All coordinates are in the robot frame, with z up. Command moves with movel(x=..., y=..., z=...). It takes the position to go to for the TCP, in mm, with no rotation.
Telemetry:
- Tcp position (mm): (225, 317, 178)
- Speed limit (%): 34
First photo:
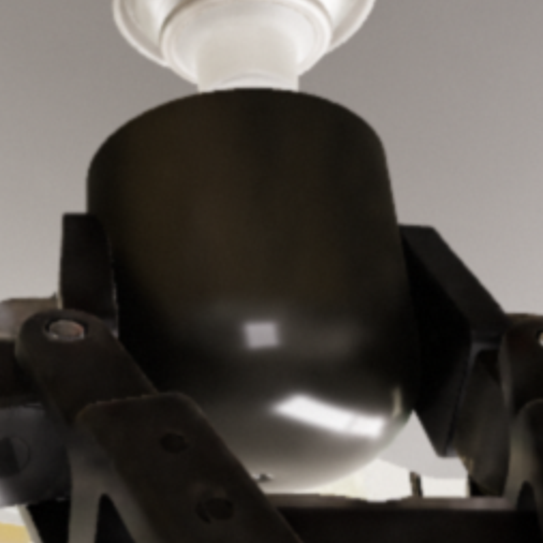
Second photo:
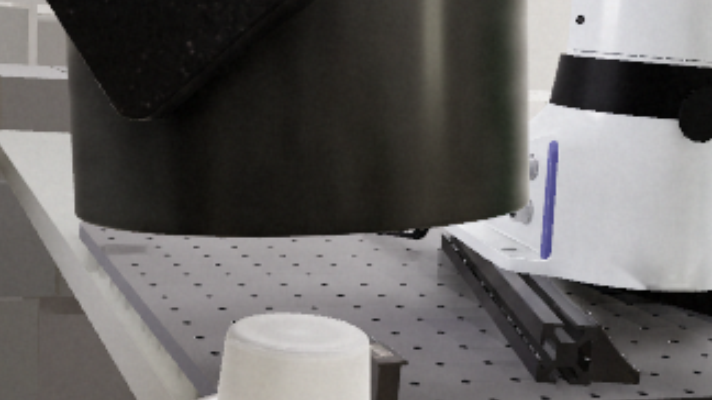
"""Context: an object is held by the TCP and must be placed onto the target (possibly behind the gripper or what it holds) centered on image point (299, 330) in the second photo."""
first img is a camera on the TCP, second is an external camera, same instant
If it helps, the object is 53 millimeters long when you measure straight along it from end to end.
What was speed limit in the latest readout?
34%
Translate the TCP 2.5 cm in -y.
movel(x=225, y=292, z=178)
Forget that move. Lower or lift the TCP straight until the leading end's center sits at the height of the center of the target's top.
movel(x=225, y=317, z=162)
